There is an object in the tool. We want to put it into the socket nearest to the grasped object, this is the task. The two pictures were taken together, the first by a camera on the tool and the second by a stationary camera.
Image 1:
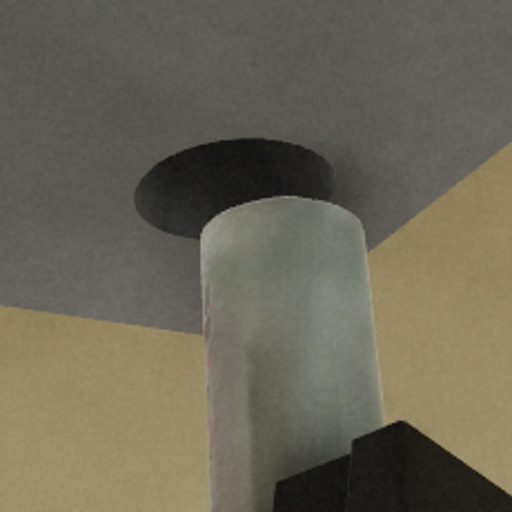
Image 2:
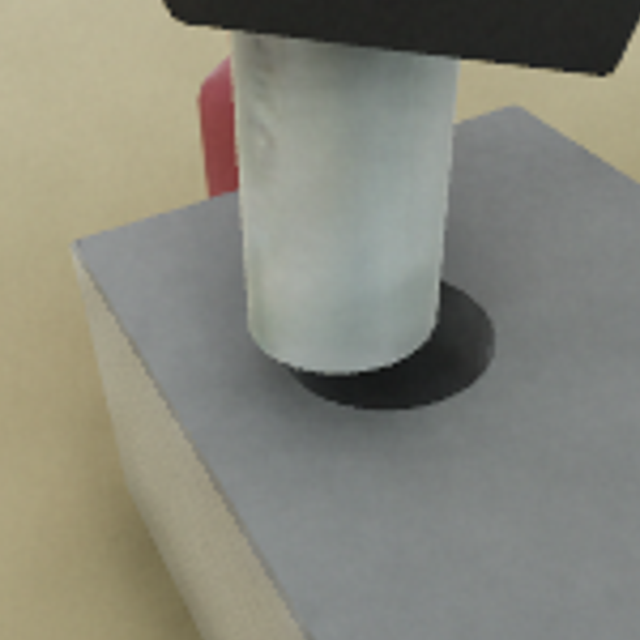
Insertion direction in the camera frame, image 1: [-0.18, -0.83, 0.53]
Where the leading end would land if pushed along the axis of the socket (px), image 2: (341, 354)
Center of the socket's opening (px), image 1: (236, 192)
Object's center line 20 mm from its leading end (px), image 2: (341, 92)
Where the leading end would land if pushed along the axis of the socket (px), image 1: (279, 198)
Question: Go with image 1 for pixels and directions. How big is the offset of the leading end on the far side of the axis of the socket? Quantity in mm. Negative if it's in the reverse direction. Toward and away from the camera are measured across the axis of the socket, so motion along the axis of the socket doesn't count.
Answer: 2.0
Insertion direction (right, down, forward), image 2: [0.08, 0.73, 0.68]
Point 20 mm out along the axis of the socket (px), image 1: (255, 394)
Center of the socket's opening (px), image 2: (384, 334)
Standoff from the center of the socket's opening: 2.6 mm
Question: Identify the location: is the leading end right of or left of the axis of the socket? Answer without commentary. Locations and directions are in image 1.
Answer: Right
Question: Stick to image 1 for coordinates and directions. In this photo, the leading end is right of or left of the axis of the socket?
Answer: Right
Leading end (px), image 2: (341, 330)
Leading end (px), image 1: (281, 222)
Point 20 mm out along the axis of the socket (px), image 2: (389, 114)
